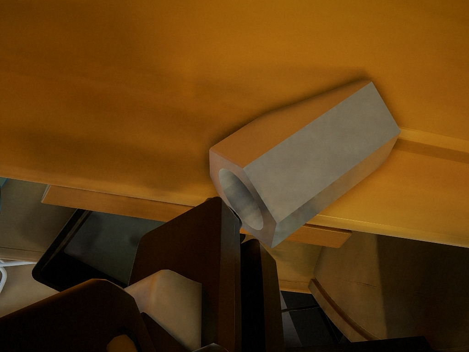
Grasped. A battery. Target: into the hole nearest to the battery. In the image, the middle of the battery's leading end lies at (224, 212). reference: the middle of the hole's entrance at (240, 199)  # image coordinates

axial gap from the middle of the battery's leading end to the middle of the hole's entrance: 3.8 mm
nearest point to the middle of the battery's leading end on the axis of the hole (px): (227, 208)
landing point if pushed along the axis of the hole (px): (237, 203)
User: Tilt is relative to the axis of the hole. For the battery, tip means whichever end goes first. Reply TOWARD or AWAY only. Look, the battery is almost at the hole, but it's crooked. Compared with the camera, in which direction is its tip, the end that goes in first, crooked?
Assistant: AWAY
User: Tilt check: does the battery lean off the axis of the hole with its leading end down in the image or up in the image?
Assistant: up
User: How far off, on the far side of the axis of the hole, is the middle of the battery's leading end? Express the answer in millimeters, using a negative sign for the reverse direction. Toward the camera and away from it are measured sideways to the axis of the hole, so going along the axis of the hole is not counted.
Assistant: 3.2
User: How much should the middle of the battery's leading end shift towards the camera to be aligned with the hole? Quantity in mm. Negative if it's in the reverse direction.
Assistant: 3.2
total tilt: 18°
